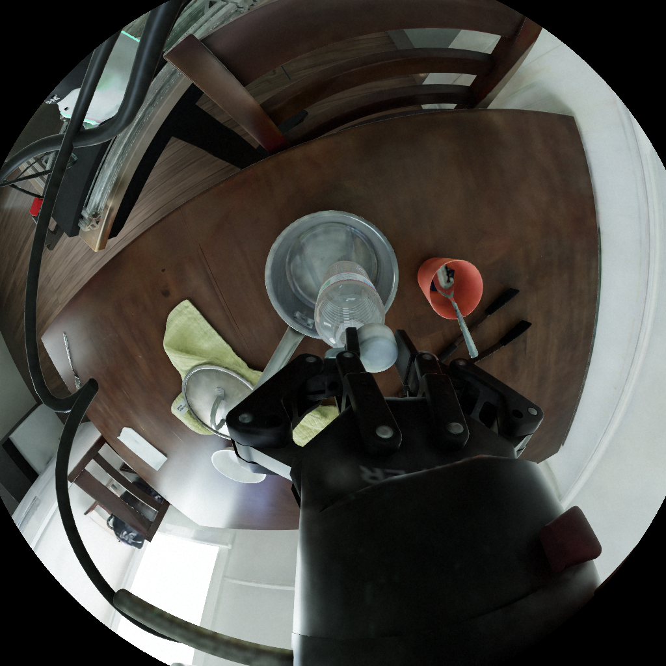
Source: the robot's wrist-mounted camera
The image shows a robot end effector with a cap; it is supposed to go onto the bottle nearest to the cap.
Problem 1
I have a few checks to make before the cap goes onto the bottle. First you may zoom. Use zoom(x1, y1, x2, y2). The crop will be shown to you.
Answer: zoom(310, 280, 440, 410)
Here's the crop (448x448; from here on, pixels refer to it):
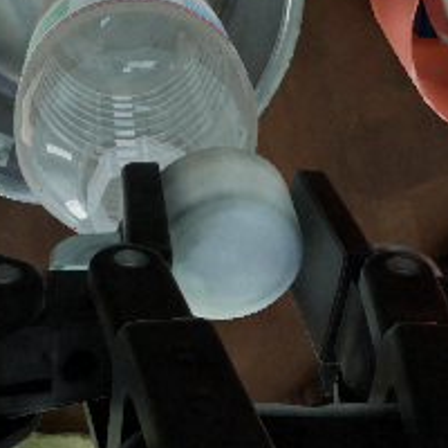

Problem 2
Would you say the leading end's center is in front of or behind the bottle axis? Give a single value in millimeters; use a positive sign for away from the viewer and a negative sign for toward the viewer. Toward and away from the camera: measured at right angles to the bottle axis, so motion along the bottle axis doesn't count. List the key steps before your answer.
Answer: Leading end at (216, 211), bottle at (146, 212)
Gap along the axis ≈ 9.4 mm
Pushed straight on, it lands at (210, 191)
Its miss has a component of 8.9 px toward the viewer
Scale that way ≈ 4.28 px/mm
Offset = 8.9 / 4.28 = 2.1 mm
=> -2.1

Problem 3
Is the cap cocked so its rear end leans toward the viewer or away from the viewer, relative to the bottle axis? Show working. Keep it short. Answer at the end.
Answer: If it were straight, the cap would be seen about 28° from end-on
It's seen about 34° from end-on
Its rear end leans 34 - 28 = 6° away from the viewer, so its leading end points toward the viewer
=> Away
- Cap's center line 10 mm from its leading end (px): (223, 240)
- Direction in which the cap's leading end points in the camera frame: [0.00, -0.52, 0.85]
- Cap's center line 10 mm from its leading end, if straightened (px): (222, 235)
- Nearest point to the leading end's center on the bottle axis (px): (148, 233)
